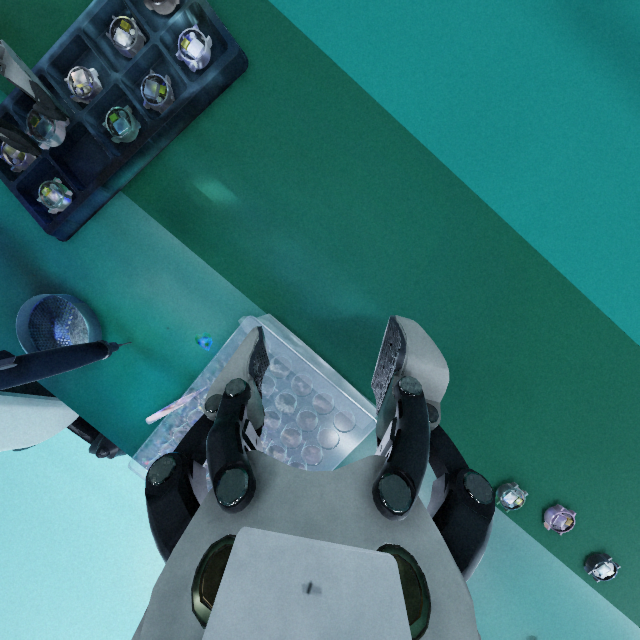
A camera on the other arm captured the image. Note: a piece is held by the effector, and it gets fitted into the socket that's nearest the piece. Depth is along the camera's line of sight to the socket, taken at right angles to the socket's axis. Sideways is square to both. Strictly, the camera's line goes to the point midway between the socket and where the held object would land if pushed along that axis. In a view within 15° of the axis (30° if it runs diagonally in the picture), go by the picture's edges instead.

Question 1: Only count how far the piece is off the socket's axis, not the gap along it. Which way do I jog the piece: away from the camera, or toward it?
toward
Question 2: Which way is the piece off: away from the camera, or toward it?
away
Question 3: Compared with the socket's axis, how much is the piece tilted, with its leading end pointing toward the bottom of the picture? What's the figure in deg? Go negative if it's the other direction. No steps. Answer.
0
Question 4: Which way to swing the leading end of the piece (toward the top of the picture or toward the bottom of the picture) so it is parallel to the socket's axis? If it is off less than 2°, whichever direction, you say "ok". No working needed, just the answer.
ok
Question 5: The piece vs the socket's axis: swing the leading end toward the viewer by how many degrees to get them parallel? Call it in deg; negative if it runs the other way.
0
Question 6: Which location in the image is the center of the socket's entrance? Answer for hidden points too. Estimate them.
(80, 156)
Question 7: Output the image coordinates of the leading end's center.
(52, 131)
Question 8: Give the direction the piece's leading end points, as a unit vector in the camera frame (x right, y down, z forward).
[0.05, -0.12, 0.99]
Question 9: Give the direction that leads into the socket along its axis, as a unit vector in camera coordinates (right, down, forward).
[0.04, -0.12, 0.99]
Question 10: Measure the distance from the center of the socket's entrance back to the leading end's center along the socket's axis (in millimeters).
20.5 mm
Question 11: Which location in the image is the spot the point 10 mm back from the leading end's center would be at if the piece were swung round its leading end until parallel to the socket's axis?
(40, 124)
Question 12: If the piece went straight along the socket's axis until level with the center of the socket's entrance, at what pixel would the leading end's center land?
(73, 143)
